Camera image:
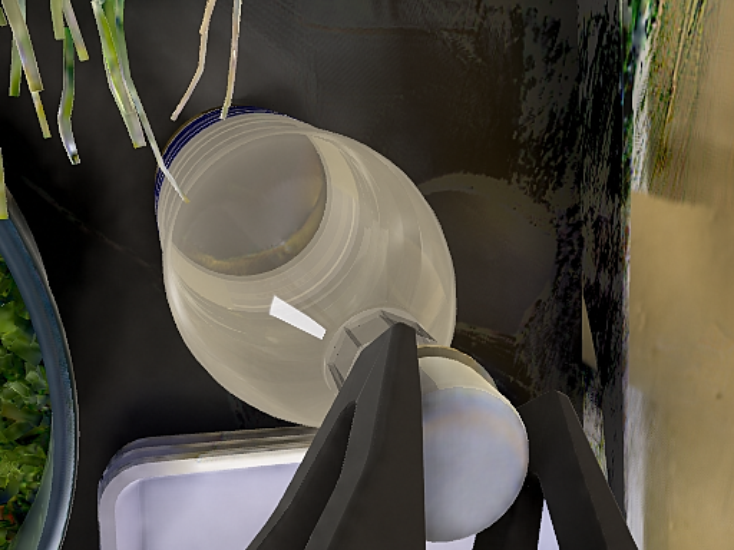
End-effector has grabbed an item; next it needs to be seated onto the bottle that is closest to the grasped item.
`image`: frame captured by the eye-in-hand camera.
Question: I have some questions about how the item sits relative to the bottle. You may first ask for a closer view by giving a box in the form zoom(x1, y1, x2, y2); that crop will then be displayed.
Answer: zoom(260, 230, 580, 550)
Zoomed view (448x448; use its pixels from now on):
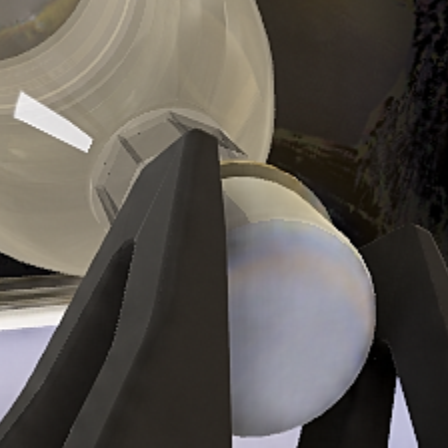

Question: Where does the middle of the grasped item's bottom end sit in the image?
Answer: [225, 273]

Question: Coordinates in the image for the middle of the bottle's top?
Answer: [191, 213]

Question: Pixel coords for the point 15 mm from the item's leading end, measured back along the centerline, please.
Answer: [260, 320]

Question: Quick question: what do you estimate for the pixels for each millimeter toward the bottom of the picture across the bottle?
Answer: 5.8

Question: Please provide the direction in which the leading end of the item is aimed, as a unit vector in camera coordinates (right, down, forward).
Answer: [-0.22, -0.21, 0.95]

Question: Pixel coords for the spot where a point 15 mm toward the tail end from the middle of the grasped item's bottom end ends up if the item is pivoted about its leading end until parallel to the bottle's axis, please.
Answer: [265, 325]

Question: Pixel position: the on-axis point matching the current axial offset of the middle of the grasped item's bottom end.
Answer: [249, 284]

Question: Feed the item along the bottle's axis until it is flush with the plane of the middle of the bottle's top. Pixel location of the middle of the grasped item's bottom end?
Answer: [170, 203]

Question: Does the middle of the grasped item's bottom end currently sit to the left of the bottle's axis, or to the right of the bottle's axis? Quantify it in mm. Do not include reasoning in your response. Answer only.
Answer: Left, 3.6 mm

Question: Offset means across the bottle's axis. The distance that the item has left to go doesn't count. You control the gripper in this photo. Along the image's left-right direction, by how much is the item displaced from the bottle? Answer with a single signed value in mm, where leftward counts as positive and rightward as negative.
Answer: +3.6 mm

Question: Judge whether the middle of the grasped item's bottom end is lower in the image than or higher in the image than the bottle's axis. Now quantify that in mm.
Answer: Higher, 2.1 mm

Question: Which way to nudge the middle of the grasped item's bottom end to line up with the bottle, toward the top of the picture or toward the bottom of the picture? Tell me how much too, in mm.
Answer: Down, 2.1 mm

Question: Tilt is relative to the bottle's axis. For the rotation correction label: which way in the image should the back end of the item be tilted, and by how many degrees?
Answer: Right, 3°

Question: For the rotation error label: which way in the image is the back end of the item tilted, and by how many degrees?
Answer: Left, 3°
